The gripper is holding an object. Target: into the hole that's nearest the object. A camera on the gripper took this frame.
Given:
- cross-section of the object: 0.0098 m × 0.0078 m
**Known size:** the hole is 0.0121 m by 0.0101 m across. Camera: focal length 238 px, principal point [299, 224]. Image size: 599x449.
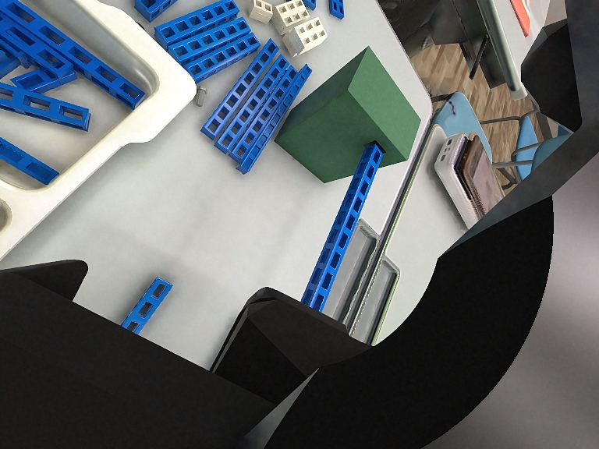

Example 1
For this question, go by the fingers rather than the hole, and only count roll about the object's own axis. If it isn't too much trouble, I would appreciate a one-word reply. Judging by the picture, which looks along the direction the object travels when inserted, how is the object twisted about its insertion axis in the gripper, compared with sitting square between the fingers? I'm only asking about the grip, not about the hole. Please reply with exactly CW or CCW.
CW

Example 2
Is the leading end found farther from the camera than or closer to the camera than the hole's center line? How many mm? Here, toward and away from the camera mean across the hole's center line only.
2.7 mm closer

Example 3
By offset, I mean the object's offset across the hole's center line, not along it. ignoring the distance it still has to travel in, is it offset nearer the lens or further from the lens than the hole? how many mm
nearer the lens, 2.7 mm

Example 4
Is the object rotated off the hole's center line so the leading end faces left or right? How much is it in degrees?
1 degree right

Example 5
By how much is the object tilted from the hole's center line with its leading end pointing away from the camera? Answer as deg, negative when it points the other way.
0

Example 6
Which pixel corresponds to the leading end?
[374, 150]

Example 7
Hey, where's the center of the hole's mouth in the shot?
[374, 148]

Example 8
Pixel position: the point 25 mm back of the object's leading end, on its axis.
[361, 182]

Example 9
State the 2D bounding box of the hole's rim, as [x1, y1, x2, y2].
[362, 140, 386, 156]

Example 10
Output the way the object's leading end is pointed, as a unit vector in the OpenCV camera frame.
[0.41, -0.86, 0.29]

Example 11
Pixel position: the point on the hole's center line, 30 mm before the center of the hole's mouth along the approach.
[359, 186]

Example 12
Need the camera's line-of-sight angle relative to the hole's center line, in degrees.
50

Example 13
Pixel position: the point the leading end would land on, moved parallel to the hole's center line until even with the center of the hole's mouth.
[376, 146]
